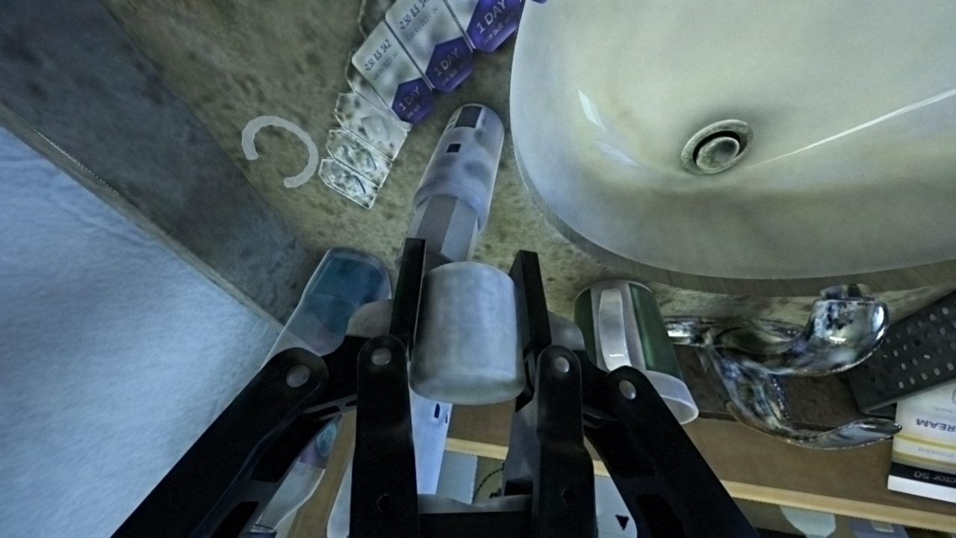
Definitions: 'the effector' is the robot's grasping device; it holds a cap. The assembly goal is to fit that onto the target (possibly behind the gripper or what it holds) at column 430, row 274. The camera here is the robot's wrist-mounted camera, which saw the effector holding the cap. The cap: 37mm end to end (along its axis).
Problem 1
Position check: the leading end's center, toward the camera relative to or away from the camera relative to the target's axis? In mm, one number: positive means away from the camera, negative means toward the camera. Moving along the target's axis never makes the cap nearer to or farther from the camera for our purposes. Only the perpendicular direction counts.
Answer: -8.5
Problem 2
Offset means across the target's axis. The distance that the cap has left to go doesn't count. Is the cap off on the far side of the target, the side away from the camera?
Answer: No
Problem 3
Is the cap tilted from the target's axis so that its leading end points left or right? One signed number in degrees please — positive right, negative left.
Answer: -9
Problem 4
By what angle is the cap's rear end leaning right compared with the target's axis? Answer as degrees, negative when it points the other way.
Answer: 9
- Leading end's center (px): (468, 288)
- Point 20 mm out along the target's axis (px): (416, 317)
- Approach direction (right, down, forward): [0.15, -0.77, 0.62]
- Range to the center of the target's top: 12.2 cm
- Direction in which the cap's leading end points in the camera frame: [0.00, -0.79, 0.61]
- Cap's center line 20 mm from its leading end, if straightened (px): (457, 338)
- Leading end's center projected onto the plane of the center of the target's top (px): (471, 272)
